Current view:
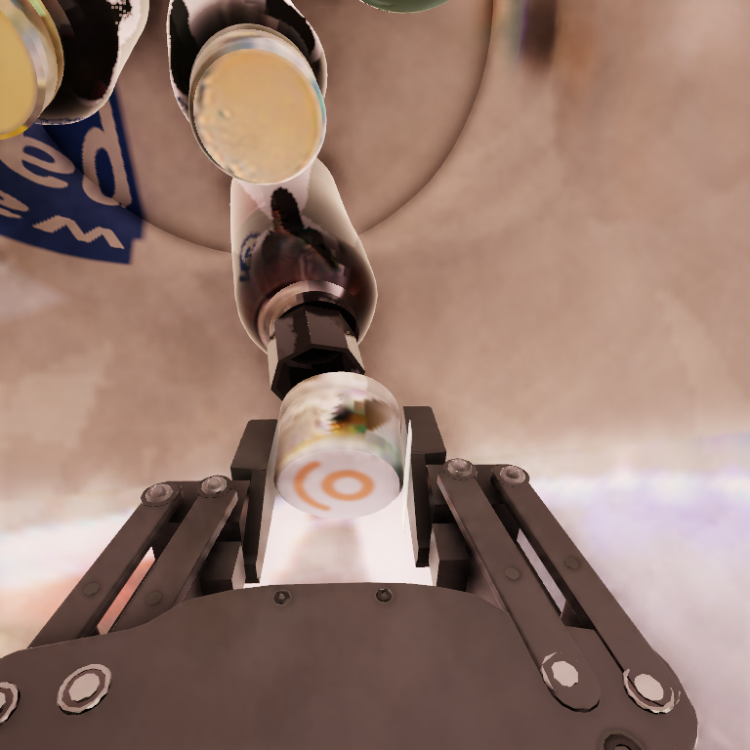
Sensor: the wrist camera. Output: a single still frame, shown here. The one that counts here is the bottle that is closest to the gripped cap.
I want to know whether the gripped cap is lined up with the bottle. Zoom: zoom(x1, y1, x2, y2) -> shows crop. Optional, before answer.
zoom(230, 230, 500, 500)
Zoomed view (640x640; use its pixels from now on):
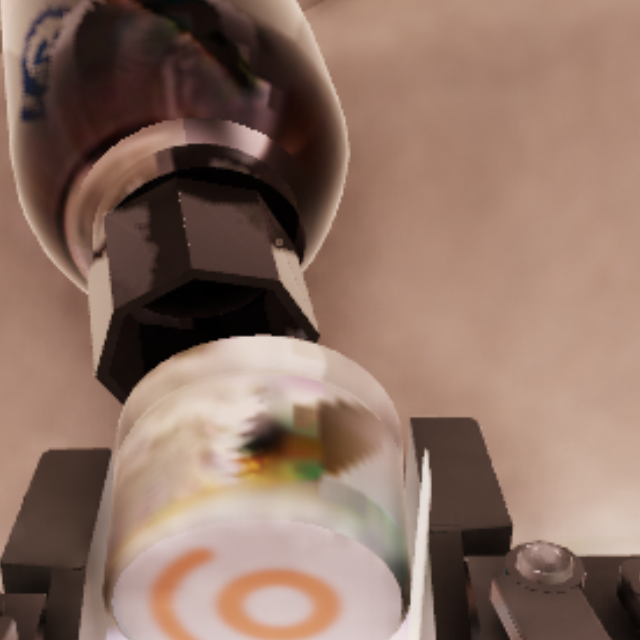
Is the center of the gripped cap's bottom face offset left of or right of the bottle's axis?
right
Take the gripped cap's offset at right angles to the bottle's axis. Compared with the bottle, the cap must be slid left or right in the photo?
Left
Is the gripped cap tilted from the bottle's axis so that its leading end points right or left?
right
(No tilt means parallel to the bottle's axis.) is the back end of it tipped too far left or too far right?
left
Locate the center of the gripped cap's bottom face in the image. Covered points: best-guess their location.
[261, 443]
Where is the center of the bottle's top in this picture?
[208, 355]
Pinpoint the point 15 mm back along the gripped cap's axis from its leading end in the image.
[259, 555]
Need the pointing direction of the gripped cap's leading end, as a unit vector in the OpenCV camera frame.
[-0.03, -0.69, 0.73]
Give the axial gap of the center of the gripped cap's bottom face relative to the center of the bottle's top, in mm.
14.7
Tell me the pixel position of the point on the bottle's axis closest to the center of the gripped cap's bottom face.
[224, 447]
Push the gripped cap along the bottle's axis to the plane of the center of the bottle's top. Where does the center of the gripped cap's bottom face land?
[242, 351]
